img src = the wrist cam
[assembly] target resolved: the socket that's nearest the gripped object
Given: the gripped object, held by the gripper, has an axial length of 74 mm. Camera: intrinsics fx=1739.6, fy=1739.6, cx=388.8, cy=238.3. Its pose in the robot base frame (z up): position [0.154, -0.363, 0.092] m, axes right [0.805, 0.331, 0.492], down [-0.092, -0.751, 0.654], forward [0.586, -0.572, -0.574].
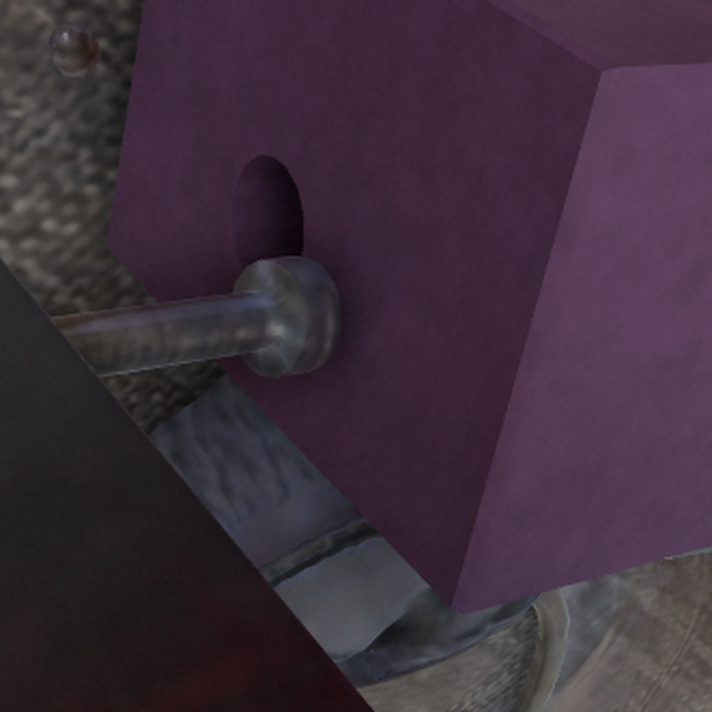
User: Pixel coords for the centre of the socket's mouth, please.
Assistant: [267, 225]
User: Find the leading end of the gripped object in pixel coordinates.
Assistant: [313, 312]
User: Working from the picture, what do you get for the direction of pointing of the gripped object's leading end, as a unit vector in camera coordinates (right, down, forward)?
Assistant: [0.71, -0.08, 0.70]
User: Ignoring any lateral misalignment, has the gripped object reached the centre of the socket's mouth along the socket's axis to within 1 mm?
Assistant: Yes
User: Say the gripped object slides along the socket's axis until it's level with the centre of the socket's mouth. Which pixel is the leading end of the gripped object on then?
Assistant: [320, 311]
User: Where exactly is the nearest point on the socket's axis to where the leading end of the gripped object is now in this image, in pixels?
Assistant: [259, 225]
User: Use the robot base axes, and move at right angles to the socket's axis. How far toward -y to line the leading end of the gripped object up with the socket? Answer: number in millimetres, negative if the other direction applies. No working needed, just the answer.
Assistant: -0.5
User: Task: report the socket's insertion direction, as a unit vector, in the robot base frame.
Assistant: [1.00, 0.00, 0.00]
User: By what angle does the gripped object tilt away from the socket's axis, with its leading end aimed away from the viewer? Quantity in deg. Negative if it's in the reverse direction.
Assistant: 8
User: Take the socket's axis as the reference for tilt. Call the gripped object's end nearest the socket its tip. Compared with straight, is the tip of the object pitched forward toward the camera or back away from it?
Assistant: The tip is pitched back away from the camera.
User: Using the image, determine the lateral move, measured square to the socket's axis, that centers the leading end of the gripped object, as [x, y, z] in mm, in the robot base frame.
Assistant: [0.0, 0.5, -7.5]
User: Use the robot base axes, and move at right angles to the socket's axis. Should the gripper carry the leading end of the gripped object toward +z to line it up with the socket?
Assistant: No
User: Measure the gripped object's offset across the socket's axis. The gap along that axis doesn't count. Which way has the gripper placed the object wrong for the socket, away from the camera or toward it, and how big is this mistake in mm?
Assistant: Toward the camera, 4.9 mm.
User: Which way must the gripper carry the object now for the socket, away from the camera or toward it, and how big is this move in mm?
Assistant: Away from the camera, 4.9 mm.
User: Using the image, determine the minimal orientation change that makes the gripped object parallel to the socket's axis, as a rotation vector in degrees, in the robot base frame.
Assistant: [0, -6, 6]
